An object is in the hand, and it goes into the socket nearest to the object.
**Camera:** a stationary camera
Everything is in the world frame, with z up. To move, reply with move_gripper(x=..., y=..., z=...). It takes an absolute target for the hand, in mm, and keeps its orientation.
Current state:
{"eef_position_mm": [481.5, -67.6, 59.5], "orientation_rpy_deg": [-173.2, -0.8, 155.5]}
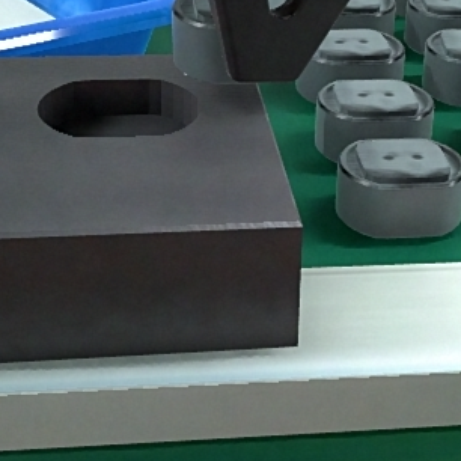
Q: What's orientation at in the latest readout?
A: [-173.2, -0.8, 155.5]
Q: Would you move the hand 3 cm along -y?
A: move_gripper(x=481.5, y=-97.6, z=59.5)
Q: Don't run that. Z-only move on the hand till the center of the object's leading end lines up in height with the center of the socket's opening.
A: move_gripper(x=481.5, y=-67.6, z=53.5)
